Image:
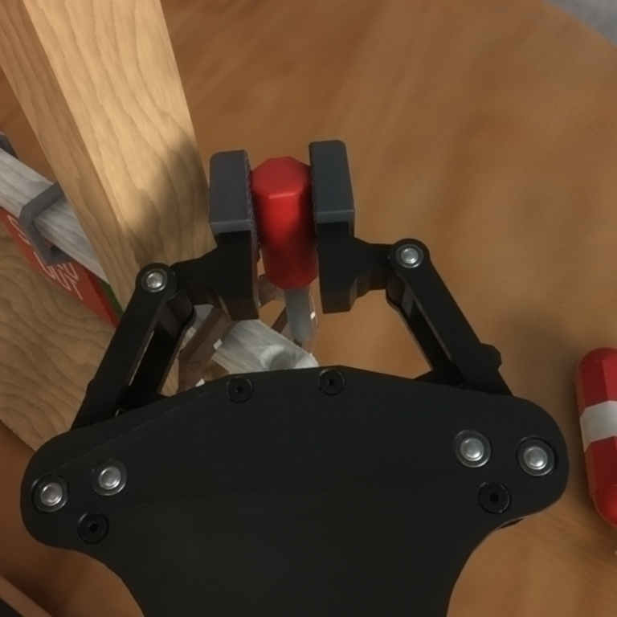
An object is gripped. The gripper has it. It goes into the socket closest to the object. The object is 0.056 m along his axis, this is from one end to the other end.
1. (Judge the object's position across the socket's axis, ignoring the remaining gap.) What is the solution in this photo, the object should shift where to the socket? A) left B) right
A
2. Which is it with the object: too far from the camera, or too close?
Too far from the camera, 3.8 mm.
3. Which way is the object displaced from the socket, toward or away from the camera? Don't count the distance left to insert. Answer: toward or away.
away
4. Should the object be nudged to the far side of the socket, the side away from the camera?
No
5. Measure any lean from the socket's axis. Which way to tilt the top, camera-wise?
Toward the camera.
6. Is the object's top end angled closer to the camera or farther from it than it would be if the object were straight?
It's angled farther from the camera.
